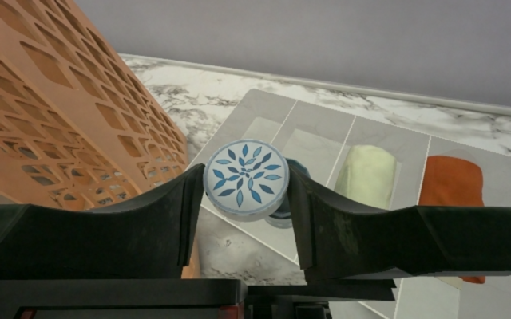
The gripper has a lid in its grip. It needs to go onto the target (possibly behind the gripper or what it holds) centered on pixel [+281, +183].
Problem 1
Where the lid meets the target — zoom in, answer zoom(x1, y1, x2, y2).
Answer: zoom(160, 80, 360, 280)
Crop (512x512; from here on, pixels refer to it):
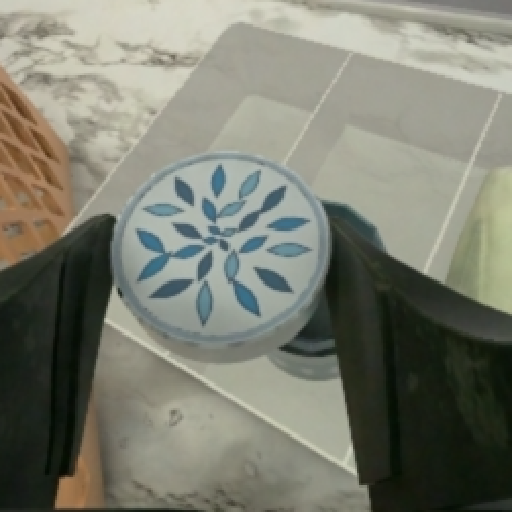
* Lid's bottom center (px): x=224, y=260
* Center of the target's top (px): x=310, y=264
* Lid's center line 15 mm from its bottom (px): x=220, y=237
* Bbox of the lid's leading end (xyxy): [124, 178, 326, 364]
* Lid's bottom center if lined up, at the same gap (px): x=307, y=230
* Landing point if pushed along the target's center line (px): x=239, y=290
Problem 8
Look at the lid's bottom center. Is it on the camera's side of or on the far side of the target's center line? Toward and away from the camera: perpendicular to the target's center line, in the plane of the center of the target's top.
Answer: Camera's side
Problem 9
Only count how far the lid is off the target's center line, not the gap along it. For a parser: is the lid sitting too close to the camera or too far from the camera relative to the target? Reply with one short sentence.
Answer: It is too close to the camera.
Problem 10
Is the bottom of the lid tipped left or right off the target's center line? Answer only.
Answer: Left
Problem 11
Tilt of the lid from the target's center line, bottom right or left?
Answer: Left
